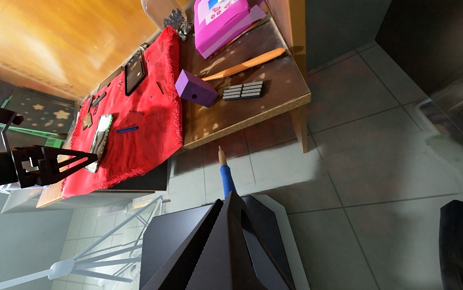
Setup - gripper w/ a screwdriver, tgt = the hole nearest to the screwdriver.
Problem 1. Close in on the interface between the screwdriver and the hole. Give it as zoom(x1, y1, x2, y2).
zoom(160, 60, 260, 160)
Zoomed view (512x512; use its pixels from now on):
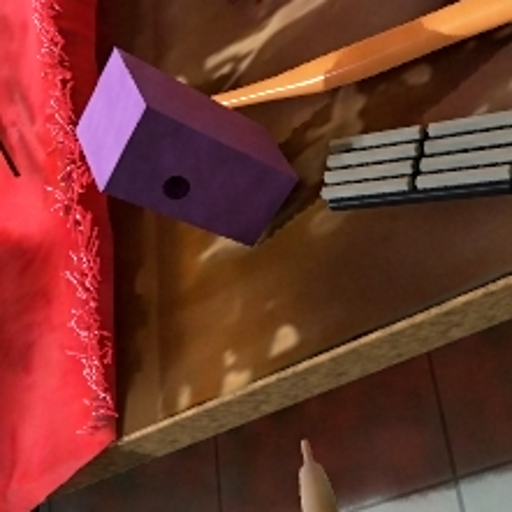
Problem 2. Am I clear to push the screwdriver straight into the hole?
No. Swing the screwdriver's tail end 10° to the right and 11° further from the camera, pivoting on its leading end. Then push it straight in.
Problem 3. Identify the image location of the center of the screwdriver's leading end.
(304, 442)
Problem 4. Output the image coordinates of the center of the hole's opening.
(176, 187)
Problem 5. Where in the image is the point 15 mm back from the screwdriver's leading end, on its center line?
(317, 497)
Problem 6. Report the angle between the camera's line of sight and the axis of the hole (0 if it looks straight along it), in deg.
36°
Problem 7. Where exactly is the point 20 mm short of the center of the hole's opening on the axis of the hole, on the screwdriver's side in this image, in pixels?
(198, 231)
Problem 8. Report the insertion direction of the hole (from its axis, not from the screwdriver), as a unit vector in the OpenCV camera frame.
[-0.43, -0.75, 0.50]
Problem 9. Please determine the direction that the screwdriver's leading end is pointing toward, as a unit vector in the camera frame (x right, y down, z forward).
[-0.23, -0.71, 0.67]
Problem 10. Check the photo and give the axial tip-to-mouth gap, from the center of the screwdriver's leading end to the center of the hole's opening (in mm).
93.7 mm
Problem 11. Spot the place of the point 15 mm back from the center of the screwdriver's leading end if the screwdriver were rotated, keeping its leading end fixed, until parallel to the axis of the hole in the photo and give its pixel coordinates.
(333, 499)
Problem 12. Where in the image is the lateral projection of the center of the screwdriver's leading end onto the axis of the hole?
(306, 442)
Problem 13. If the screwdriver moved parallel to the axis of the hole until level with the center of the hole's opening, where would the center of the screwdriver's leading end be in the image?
(175, 186)
